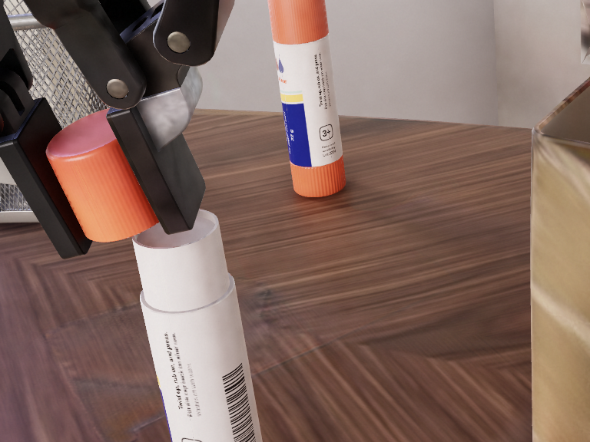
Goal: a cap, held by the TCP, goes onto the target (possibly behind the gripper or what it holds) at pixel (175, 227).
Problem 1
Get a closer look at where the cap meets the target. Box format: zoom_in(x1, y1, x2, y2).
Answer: zoom_in(0, 20, 290, 310)
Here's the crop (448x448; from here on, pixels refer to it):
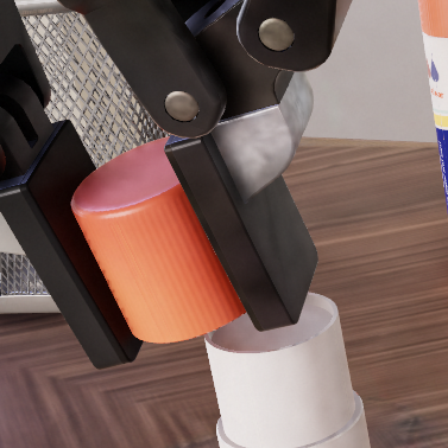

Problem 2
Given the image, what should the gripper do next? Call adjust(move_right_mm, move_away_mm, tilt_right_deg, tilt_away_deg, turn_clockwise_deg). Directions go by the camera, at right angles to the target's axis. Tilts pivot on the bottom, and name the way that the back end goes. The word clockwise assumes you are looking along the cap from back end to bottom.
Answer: adjust(10.5, 1.4, 12, 2, 0)

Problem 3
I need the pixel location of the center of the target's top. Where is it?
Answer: (270, 321)

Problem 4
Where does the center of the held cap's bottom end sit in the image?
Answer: (203, 298)

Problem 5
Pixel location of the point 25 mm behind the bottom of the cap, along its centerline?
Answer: (144, 173)

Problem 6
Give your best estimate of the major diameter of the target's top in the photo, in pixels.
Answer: 136 px

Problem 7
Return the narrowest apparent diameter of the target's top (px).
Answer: 58 px

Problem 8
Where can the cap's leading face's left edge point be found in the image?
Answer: (130, 327)

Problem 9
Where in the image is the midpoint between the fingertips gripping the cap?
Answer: (211, 313)

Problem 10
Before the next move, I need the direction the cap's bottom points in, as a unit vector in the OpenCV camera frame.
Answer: [0.31, 0.82, 0.48]

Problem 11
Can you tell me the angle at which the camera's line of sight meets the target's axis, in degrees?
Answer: 65°

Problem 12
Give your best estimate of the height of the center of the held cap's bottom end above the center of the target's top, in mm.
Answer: 7 mm

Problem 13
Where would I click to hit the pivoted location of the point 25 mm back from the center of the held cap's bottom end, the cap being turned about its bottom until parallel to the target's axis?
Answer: (174, 163)

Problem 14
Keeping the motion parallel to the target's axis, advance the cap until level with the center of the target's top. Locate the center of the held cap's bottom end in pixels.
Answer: (211, 336)

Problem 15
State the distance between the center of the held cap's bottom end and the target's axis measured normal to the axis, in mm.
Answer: 11 mm
